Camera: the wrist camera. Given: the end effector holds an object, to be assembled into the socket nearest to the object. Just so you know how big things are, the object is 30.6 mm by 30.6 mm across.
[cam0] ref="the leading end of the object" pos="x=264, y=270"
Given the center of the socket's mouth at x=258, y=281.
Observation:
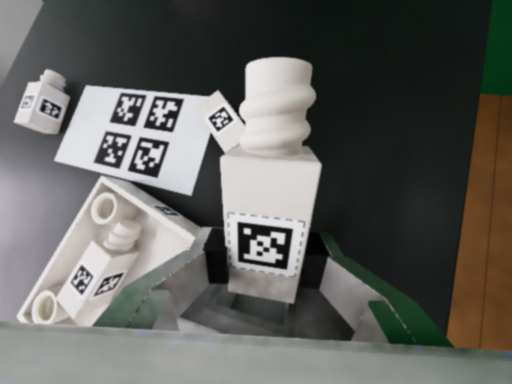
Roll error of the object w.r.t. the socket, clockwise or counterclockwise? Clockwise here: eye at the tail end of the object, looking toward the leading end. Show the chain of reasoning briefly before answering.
Across its leading end, its midline runs from x=236, y=265 to x=293, y=275
Matched to the socket, that would run from x=237, y=263 to x=293, y=277
So it's rolled about 5° counterclockwise
=> Counterclockwise

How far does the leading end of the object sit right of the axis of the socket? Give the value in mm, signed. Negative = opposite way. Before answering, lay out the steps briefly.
Leading end at x=264, y=270, socket at x=258, y=281
Gap along the axis ≈ 4.8 mm
Pushed straight in, it lands at x=263, y=276
Its miss has a component of 5.3 px right
Scale that way ≈ 1.89 px/mm
Offset = 5.3 / 1.89 = 2.8 mm
=> 2.8

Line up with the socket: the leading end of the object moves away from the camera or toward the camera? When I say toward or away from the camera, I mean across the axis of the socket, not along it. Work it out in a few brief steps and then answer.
Leading end at x=264, y=270, socket at x=258, y=281
Gap along the axis ≈ 4.8 mm
Pushed straight in, it lands at x=263, y=276
Its miss has a component of 5.5 px away from the camera
Scale that way ≈ 1.68 px/mm
Offset = 5.5 / 1.68 = 3.3 mm
=> Toward

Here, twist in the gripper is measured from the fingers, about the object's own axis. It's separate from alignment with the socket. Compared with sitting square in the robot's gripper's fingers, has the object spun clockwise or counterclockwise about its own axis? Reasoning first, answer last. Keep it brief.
Across its leading end, its midline runs from x=236, y=265 to x=293, y=275
Square in the fingers, that would run from x=236, y=268 to x=292, y=271
So it's rolled about 8° clockwise
=> Clockwise

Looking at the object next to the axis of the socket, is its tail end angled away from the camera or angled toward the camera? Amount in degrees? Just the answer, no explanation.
0°
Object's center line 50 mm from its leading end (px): x=270, y=181
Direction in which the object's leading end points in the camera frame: [-0.03, 0.91, 0.42]
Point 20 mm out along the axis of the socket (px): x=260, y=252
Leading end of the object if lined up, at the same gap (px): x=258, y=275
